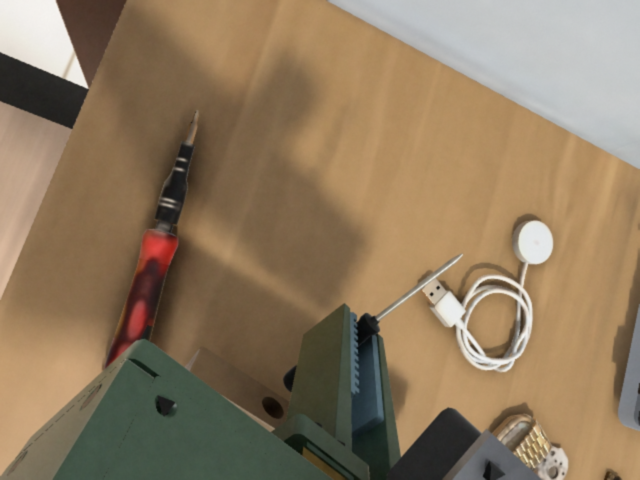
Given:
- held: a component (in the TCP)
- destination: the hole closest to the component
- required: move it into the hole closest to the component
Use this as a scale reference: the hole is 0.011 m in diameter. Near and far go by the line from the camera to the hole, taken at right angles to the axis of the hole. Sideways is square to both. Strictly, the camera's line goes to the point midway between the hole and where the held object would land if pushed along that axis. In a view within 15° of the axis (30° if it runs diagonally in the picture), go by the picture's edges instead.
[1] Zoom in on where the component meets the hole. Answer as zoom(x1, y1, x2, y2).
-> zoom(240, 340, 340, 440)
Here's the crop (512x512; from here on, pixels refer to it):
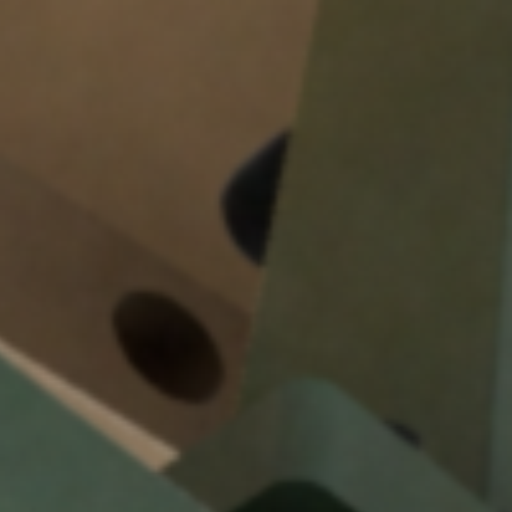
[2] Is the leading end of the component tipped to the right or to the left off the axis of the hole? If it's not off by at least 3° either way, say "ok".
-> Left
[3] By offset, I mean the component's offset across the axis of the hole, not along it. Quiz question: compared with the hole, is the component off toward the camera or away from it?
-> Away from it
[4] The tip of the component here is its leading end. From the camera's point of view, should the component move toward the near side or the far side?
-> Toward the near side.
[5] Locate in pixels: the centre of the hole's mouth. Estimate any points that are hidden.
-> (169, 345)
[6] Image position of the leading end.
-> (251, 231)
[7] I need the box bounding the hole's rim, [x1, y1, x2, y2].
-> [112, 290, 224, 403]
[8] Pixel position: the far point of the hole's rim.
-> (194, 316)
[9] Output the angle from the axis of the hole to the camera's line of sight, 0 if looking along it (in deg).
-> 56.0
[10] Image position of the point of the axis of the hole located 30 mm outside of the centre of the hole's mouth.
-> (394, 95)
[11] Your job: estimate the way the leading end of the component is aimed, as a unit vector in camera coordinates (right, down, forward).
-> [-0.72, 0.62, 0.32]
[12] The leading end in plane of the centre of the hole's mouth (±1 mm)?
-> No
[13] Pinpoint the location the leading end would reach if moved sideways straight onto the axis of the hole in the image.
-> (220, 288)
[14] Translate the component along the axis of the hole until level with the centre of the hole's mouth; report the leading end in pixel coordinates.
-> (202, 287)
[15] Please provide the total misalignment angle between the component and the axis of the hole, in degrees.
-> 9.5
